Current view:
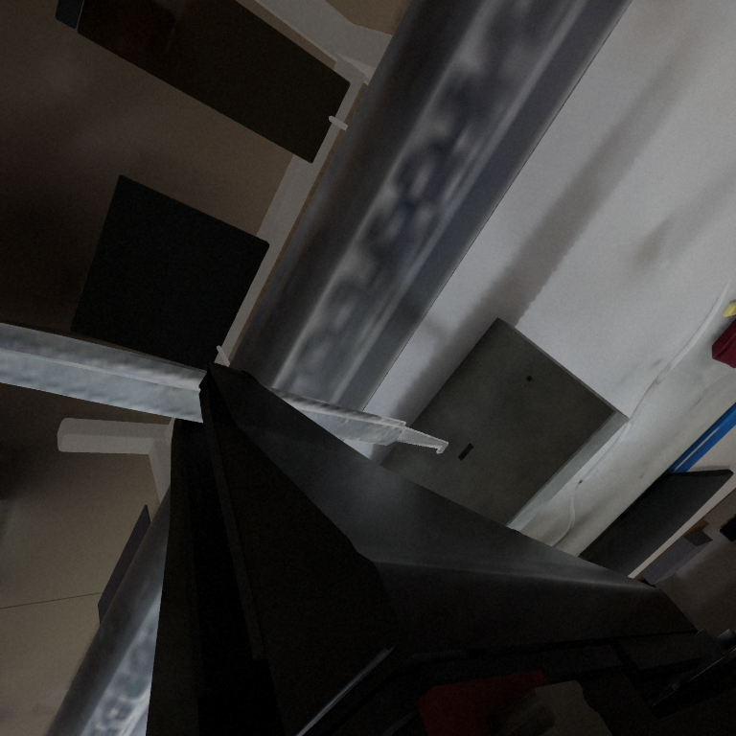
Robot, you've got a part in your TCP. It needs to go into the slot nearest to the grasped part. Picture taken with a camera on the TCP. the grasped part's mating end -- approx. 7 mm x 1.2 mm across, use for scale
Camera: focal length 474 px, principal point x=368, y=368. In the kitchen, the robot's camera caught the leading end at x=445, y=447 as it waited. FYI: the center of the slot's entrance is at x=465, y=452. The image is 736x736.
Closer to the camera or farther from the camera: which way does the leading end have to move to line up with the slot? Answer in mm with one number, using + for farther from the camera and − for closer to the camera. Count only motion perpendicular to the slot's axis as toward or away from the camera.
-3.1
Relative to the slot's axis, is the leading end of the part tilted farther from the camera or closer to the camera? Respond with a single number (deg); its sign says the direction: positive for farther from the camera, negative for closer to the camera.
+3
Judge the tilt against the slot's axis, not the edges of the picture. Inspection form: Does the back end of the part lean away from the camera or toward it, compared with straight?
The back end leans 3° toward the camera.
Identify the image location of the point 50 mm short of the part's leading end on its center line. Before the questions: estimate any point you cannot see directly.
x=368, y=432
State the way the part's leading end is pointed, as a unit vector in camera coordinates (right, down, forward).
[0.63, 0.22, 0.74]
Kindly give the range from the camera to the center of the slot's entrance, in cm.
20.8 cm
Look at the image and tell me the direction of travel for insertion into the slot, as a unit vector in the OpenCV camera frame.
[0.68, 0.23, 0.70]
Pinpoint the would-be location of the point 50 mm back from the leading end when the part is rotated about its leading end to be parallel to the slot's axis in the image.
x=362, y=432
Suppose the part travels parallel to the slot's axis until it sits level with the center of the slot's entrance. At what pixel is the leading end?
x=459, y=450
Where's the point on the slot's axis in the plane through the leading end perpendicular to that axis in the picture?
x=451, y=449
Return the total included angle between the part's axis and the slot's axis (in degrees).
3°
